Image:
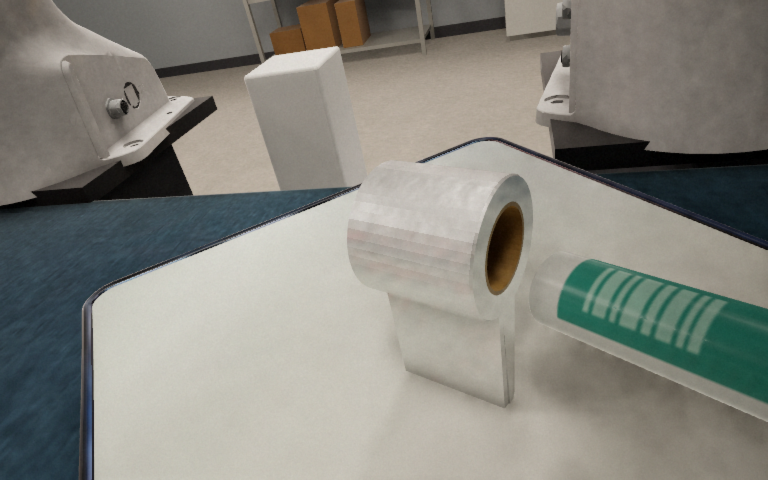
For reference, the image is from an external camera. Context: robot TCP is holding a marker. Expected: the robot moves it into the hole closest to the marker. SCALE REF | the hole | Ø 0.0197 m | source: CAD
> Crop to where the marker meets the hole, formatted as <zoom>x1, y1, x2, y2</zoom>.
<zoom>378, 30, 768, 420</zoom>
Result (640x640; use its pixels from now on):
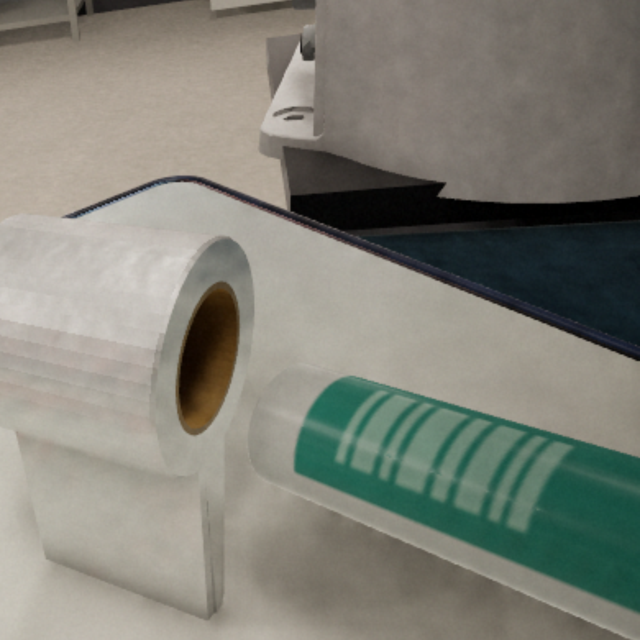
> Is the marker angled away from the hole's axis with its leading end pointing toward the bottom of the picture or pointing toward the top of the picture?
Up
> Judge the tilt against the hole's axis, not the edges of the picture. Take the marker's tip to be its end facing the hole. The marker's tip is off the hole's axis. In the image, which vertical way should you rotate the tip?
Down
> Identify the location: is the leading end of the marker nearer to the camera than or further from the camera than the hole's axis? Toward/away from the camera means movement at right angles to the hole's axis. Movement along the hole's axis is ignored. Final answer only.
Further
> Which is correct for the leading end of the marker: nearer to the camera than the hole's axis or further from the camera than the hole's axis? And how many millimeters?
3.7 mm further
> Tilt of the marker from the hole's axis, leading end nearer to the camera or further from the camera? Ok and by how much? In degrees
19 deg further
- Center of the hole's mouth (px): [209, 359]
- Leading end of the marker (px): [287, 422]
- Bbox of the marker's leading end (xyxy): [245, 361, 326, 482]
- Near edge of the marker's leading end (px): [250, 413]
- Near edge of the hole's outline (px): [183, 351]
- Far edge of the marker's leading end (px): [321, 430]
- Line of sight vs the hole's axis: 69 deg
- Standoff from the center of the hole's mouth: 11.2 mm
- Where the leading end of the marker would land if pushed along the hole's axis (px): [209, 404]
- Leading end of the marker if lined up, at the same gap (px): [289, 375]
